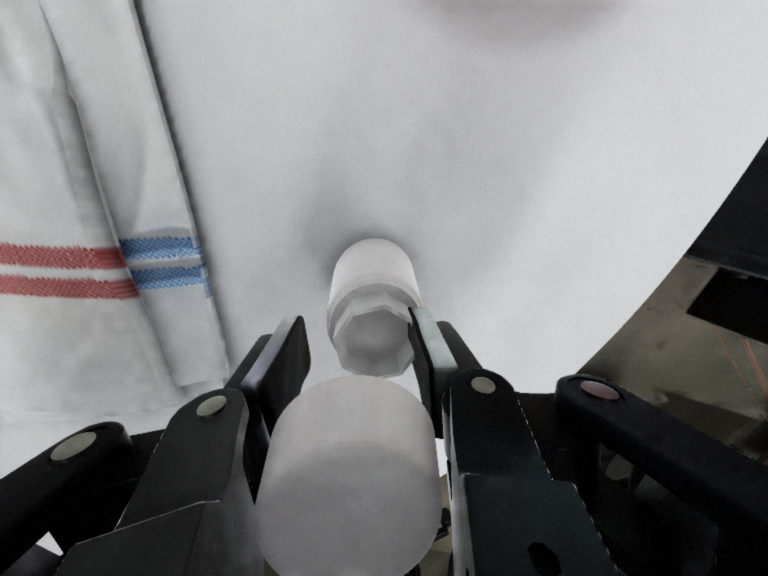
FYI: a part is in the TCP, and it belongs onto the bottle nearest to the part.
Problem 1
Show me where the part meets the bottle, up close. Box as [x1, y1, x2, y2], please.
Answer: [200, 246, 530, 576]
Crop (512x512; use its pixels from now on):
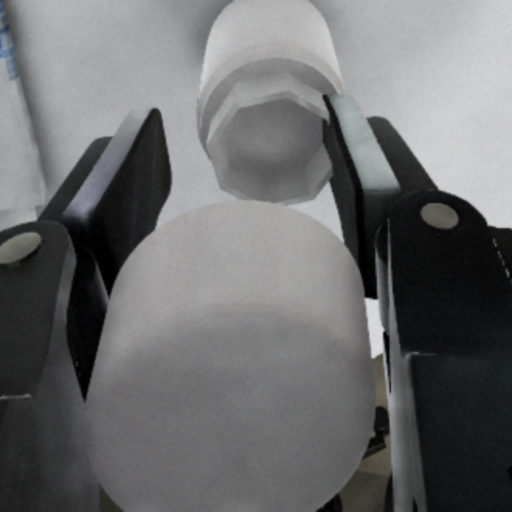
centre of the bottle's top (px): (275, 153)
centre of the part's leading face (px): (239, 317)
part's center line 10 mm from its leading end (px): (235, 396)
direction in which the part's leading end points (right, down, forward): [-0.07, -0.25, 0.97]
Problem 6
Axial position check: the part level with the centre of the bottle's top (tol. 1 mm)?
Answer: no
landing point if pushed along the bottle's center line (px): (245, 167)
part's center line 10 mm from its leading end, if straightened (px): (235, 402)
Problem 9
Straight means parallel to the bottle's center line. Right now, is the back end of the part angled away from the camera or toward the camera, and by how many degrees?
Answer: Toward the camera, 5.0 degrees
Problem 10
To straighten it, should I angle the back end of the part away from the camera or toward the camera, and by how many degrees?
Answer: Away from the camera, 5.0 degrees
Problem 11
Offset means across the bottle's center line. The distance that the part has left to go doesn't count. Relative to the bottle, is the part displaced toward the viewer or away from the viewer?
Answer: Away from the viewer
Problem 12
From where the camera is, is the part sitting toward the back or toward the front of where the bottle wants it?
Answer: back
